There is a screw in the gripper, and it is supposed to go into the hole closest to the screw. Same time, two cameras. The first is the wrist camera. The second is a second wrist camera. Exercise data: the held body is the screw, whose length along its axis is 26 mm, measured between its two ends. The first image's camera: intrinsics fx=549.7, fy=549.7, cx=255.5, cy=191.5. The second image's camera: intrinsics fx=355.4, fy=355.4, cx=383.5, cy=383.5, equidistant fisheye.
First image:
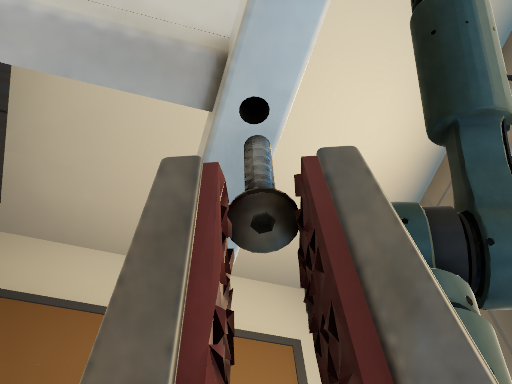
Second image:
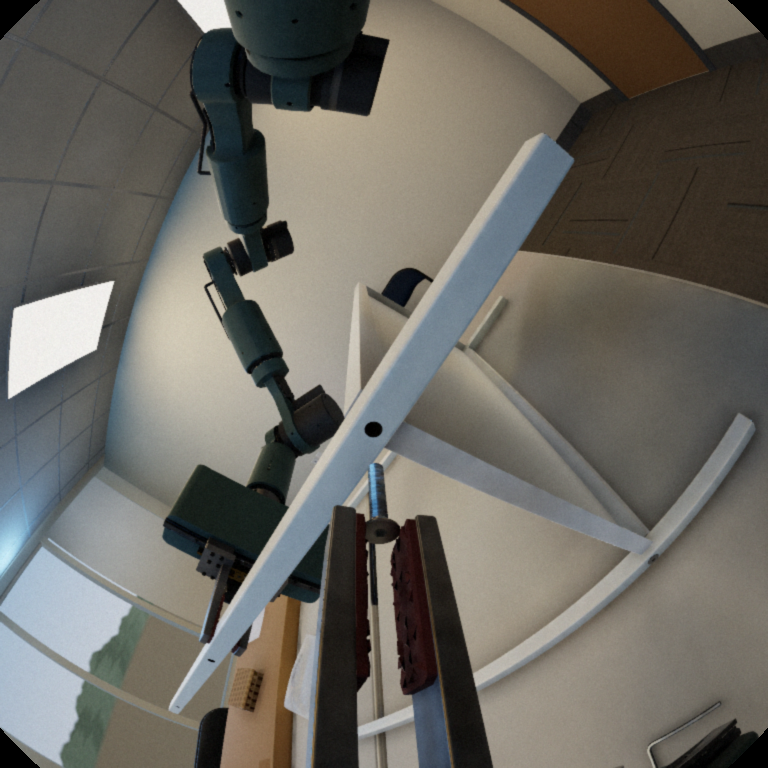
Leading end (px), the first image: [257, 146]
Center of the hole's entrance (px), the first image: [254, 110]
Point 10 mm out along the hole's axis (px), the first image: [256, 133]
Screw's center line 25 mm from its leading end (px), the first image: [262, 220]
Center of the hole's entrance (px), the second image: [373, 429]
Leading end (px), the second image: [375, 467]
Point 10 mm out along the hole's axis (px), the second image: [374, 444]
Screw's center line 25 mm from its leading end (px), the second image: [380, 530]
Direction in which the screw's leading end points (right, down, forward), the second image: [-0.06, -0.46, 0.89]
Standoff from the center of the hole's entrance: 19.7 mm
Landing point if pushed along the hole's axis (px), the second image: [372, 436]
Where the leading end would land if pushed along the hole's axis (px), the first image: [252, 98]
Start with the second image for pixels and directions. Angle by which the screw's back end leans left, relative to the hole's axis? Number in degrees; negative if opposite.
+1
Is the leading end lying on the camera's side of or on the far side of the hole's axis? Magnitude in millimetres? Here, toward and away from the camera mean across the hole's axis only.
Far side, 2.7 mm
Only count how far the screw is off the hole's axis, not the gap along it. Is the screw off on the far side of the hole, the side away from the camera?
Yes
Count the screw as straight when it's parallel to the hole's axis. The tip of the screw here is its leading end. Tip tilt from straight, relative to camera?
6° toward the camera.
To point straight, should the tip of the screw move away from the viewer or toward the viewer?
away
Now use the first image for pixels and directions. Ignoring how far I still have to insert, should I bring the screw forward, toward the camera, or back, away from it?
I should bring it back.
